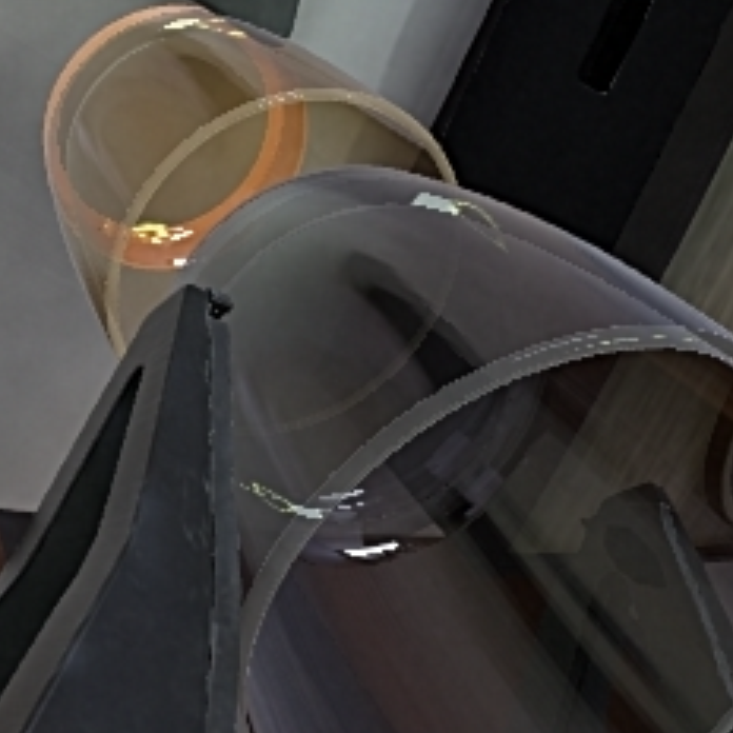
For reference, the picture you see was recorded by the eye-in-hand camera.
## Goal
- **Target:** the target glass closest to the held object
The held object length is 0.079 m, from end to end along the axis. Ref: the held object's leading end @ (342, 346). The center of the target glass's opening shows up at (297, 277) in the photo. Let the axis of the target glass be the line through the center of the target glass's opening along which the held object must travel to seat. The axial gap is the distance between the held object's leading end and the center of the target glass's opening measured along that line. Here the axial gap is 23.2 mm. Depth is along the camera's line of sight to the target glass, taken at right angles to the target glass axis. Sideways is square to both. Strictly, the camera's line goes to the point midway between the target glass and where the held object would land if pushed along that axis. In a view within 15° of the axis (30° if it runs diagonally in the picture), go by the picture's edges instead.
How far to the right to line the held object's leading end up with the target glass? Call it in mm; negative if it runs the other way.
2
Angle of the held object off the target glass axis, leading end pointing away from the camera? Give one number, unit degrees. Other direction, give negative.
13
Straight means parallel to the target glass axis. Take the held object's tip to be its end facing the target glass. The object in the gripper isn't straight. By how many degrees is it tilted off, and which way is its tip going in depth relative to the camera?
13°, tip away from the camera
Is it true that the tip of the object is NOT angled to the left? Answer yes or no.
yes
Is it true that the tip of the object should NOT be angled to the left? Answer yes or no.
no
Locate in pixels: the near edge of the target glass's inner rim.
(190, 152)
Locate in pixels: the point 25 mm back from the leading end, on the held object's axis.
(393, 415)
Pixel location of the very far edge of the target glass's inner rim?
(384, 377)
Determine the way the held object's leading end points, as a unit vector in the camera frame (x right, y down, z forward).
[-0.34, -0.27, 0.90]
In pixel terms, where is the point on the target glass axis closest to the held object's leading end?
(354, 342)
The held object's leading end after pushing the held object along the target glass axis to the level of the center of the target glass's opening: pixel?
(285, 282)
